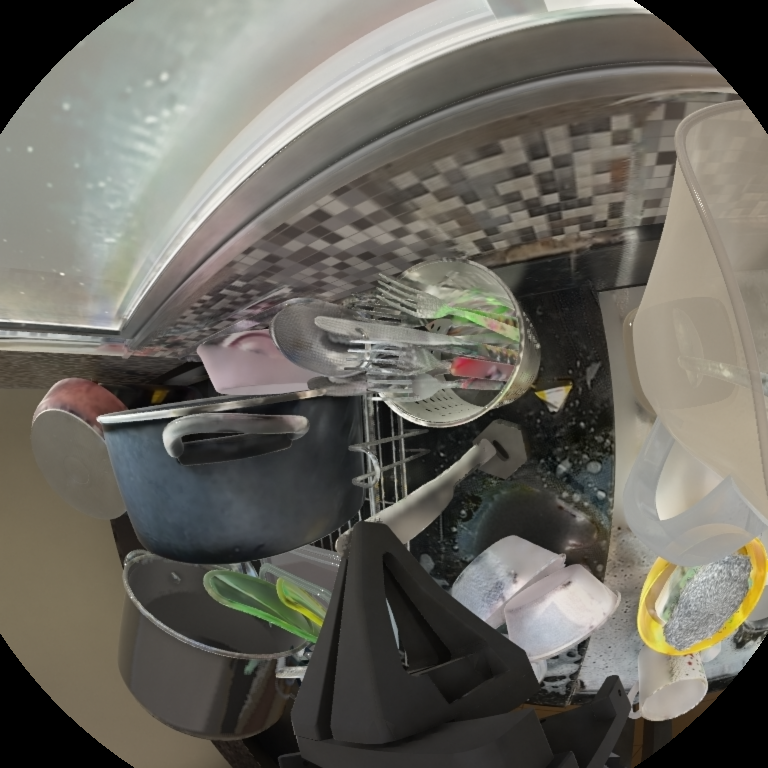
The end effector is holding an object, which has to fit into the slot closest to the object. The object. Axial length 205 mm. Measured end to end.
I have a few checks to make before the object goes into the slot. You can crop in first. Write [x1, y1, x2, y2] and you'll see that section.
[430, 410, 530, 510]
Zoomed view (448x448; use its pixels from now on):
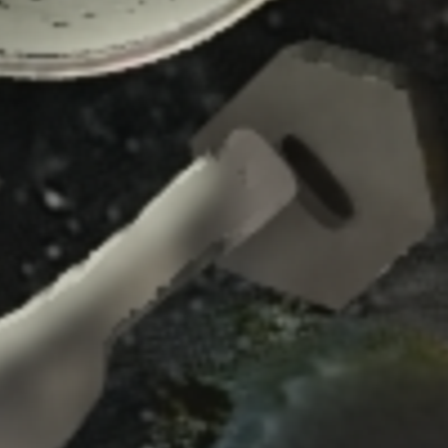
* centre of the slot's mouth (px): (310, 182)

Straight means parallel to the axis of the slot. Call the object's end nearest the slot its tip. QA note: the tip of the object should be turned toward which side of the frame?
Right

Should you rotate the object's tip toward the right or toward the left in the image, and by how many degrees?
Toward the right, 1.8°
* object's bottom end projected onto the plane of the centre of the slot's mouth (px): (285, 147)

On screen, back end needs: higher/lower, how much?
Higher, 2.6°
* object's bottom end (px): (272, 155)

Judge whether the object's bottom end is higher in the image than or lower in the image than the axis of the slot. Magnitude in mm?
higher, 7.2 mm

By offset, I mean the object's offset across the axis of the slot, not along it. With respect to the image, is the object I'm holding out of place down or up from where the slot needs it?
up
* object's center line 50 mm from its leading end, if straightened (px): (198, 202)
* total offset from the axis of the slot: 9.2 mm
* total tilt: 3.1°
